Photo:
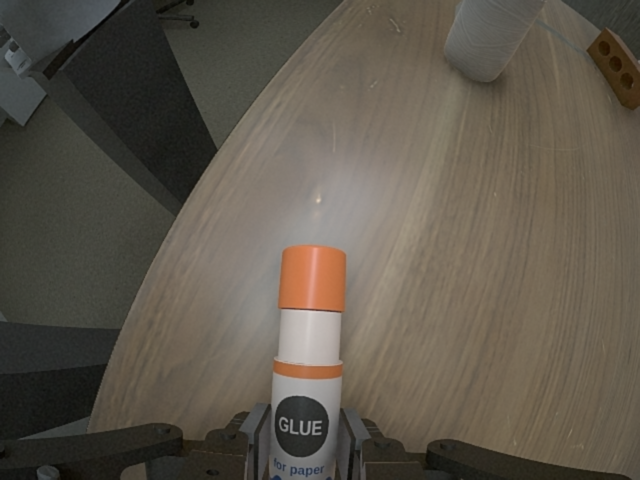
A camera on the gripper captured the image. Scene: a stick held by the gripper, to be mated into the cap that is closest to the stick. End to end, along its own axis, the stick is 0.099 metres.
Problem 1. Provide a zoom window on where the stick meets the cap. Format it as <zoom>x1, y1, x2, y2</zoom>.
<zoom>170, 240, 410, 480</zoom>
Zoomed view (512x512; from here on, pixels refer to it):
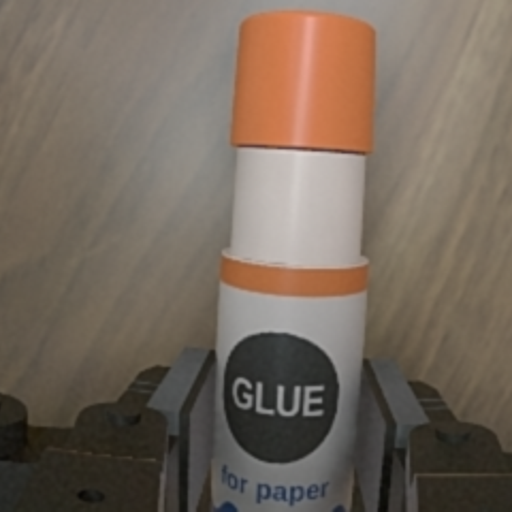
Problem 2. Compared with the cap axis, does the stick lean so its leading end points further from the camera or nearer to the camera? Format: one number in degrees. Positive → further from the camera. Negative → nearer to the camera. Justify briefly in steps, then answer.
If it were straight, the stick would be seen about 88° from end-on
It's seen about 88° from end-on
Its back end leans 88 - 88 = 0°
Answer: 0
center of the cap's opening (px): (301, 150)
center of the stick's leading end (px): (301, 152)
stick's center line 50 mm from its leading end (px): (286, 400)
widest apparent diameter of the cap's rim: 129 px
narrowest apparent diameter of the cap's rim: 4 px
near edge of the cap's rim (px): (301, 147)
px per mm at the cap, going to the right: 5.1
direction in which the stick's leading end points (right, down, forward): [0.06, -0.96, 0.27]
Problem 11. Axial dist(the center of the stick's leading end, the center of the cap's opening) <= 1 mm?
yes
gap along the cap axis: 0.6 mm
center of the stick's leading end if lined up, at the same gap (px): (301, 153)
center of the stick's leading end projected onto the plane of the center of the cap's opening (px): (301, 149)
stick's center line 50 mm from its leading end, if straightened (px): (288, 400)
